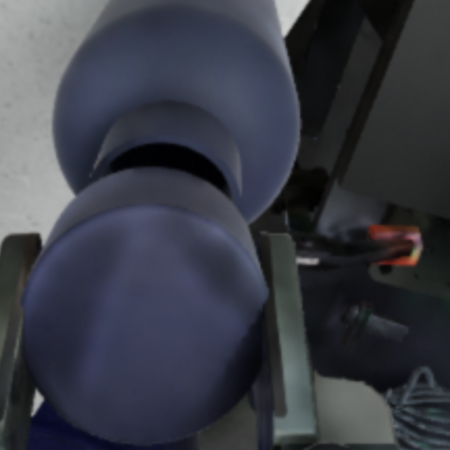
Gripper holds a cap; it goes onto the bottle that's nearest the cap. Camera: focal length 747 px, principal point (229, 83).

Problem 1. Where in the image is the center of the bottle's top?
(163, 206)
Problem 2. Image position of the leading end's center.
(151, 267)
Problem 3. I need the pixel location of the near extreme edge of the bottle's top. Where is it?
(175, 134)
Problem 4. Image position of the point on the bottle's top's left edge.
(84, 193)
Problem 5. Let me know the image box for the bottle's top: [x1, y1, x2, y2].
[85, 134, 240, 272]
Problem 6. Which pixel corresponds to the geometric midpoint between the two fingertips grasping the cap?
(150, 256)
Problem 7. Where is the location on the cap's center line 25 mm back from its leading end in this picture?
(146, 323)
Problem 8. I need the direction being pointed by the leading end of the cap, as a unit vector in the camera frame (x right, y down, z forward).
[-0.07, -0.13, 0.99]
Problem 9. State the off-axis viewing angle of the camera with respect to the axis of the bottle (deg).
30°
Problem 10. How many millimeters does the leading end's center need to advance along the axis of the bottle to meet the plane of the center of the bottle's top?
24.9 mm
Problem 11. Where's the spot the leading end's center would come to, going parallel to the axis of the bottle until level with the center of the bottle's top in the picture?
(162, 206)
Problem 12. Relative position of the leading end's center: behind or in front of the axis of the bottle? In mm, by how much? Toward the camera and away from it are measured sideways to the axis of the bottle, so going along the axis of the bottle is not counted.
behind, 0.2 mm
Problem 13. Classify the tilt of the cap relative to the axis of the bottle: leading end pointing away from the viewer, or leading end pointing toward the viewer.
away
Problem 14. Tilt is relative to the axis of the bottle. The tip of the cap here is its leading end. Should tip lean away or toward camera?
toward
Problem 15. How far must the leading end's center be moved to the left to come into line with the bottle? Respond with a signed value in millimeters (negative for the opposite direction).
-0.3
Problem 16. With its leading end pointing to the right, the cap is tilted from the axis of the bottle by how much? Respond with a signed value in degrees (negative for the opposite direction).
-2
